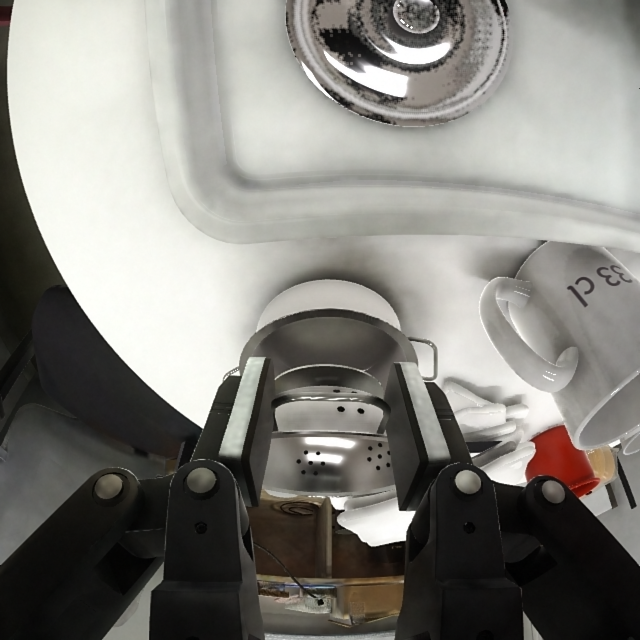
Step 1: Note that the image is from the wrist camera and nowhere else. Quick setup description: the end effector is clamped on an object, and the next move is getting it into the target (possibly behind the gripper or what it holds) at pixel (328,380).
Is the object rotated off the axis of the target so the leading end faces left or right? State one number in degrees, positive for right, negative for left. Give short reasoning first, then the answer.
Leading end at (326, 395)
30 mm back along its center line: (325, 453)
If it were straight, that would be at (325, 449)
The difference has a component of 0.4 px left
At about 2.26 px/mm, that's 0.4 / 2.26 = 0.2 mm
Its tail end leans asin(0.2 / 30) = 0° that way
=> 0
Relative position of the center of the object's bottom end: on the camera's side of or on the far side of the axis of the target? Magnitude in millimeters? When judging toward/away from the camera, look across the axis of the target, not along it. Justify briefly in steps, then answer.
Leading end at (326, 395), target at (328, 380)
Gap along the axis ≈ 18.7 mm
Pushed straight in, it lands at (326, 367)
Its miss has a component of 12.4 px towards the camera
Scale that way ≈ 1.18 px/mm
Offset = 12.4 / 1.18 = 10.5 mm
=> camera's side, 10.5 mm
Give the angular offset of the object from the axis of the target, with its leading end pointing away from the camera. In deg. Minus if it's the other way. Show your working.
Leading end at (326, 395)
30 mm back along its center line: (325, 453)
If it were straight, that would be at (325, 449)
The difference has a component of 4.1 px away from the camera
At about 0.98 px/mm, that's 4.1 / 0.98 = 4.2 mm
Its tail end leans asin(4.2 / 30) = 8° that way, so its leading end points towards the camera
=> -8
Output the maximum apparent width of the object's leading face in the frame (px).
114 px
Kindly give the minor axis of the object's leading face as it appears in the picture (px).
55 px
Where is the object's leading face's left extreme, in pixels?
(269, 394)
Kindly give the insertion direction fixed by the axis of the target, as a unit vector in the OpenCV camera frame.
[0.02, -0.65, 0.76]
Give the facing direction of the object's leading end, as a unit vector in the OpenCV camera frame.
[0.02, -0.74, 0.67]
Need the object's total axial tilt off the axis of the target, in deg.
8°
